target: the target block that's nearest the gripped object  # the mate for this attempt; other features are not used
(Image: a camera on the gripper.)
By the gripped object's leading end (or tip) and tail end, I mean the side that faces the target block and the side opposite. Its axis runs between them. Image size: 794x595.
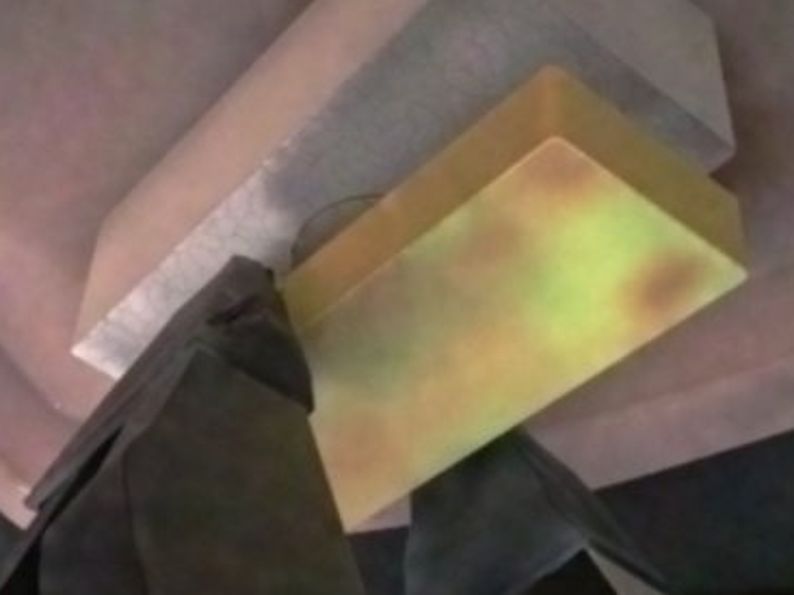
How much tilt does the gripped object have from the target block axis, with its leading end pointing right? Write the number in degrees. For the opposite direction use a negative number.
-0.3
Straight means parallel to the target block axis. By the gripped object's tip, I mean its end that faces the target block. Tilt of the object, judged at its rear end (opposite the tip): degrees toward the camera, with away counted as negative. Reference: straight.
-4.2°
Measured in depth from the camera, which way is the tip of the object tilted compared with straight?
Toward the camera
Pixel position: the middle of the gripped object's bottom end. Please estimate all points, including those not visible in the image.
(370, 338)
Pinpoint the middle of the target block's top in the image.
(377, 270)
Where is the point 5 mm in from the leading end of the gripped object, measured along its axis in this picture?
(368, 375)
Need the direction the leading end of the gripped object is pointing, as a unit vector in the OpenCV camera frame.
[0.09, -0.76, 0.64]
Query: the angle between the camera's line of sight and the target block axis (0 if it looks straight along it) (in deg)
42.0 deg
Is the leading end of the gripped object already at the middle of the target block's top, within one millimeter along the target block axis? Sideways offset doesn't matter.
no
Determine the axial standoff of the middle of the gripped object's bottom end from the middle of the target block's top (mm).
10.9 mm
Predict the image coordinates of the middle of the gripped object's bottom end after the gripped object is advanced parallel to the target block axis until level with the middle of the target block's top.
(374, 267)
